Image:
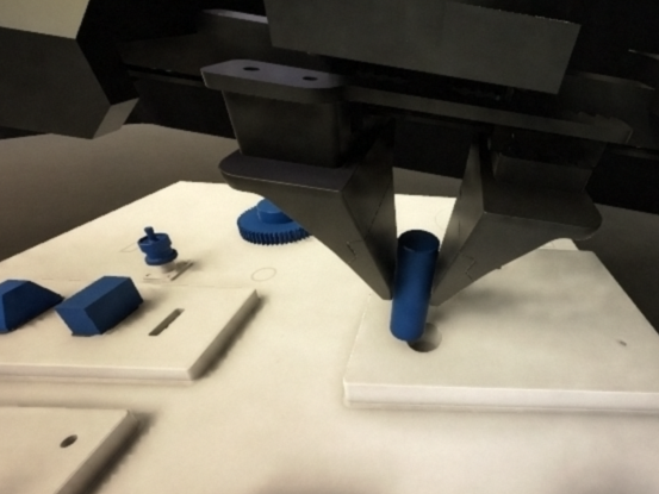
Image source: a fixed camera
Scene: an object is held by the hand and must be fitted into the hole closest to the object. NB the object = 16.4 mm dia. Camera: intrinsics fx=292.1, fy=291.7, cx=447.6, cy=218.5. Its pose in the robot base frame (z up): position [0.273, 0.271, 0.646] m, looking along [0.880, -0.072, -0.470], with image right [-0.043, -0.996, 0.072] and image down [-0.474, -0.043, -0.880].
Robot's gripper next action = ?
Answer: Swing the object's back end 5 degrees left, pivoting on its lower end. Shift the object 7.9 mm right and 2.7 mm toward the camera. Then push it straight in.
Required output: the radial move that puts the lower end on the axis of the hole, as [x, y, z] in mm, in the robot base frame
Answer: [-2.5, -8.0, 0.0]
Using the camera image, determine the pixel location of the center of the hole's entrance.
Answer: (424, 336)
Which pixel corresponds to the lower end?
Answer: (407, 327)
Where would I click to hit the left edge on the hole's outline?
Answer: (405, 336)
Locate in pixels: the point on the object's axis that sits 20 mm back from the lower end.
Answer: (411, 295)
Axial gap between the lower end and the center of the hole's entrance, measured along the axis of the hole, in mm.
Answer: 3.2 mm
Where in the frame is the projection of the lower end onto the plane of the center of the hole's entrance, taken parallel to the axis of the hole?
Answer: (407, 331)
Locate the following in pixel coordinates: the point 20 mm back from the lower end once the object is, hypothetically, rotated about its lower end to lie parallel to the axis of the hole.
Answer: (407, 294)
